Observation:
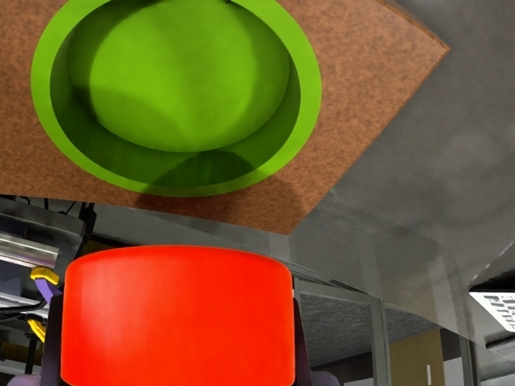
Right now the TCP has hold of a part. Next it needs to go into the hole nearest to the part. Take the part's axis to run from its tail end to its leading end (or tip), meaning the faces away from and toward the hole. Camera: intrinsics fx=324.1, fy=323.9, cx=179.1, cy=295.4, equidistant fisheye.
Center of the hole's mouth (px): (172, 108)
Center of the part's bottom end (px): (179, 270)
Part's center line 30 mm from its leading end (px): (177, 364)
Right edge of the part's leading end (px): (283, 274)
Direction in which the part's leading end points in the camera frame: [0.02, -1.00, 0.10]
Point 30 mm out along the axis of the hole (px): (162, 180)
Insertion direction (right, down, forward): [0.07, -0.93, 0.36]
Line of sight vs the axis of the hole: 36.3°
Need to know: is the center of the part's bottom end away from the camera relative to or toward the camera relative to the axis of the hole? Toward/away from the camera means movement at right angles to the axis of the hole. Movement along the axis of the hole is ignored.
Away
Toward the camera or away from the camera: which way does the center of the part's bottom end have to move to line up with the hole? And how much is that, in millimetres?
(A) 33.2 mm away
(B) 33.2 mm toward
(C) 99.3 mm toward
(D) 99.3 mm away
B
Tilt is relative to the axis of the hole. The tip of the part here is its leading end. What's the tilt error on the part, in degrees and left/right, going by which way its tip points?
3.7° left
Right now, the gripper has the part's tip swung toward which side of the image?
Left
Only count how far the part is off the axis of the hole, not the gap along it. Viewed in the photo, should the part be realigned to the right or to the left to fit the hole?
Left
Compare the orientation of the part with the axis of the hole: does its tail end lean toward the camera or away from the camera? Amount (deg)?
Away, 15.2°
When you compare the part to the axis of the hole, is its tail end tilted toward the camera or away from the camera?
Away
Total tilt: 15.6°
